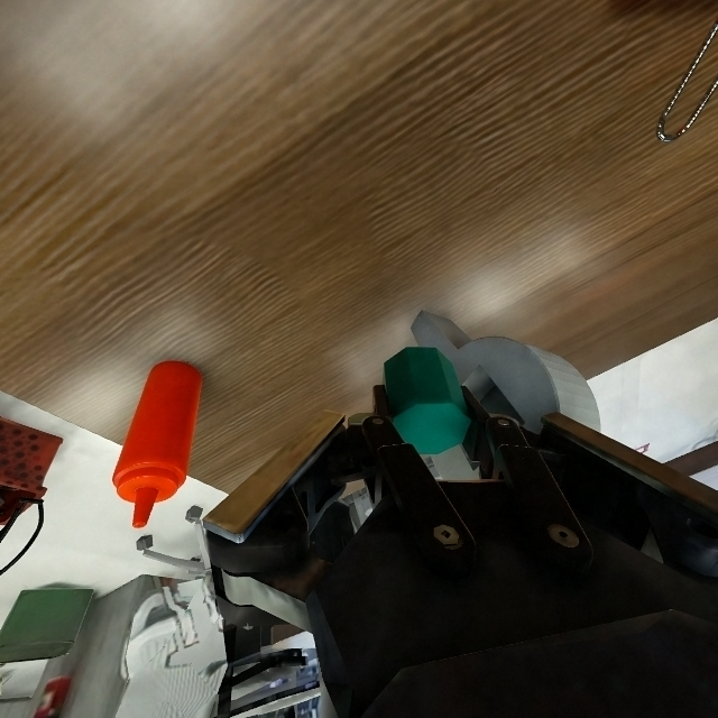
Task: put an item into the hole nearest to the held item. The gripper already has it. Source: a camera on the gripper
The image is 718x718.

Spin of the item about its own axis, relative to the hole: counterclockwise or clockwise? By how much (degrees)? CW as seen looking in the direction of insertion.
clockwise, 7°
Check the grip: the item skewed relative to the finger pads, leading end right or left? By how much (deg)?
right, 45°
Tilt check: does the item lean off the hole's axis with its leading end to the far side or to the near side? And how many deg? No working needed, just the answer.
far side, 8°
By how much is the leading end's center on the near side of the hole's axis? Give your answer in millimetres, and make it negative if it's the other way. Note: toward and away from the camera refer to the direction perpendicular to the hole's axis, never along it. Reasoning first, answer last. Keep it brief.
Leading end at (442, 416), hole at (476, 415)
Gap along the axis ≈ 19.7 mm
Pushed straight in, it lands at (469, 421)
Its miss has a component of 6.0 px to the far side
Scale that way ≈ 1.38 px/mm
Offset = 6.0 / 1.38 = 4.3 mm
So: -4.3
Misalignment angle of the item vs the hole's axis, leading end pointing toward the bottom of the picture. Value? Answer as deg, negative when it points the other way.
22
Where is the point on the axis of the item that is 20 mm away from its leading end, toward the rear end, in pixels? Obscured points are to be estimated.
(420, 398)
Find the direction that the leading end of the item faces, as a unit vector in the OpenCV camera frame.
[0.70, 0.56, 0.45]
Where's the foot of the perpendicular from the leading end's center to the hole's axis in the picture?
(449, 410)
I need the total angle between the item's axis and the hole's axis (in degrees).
23°
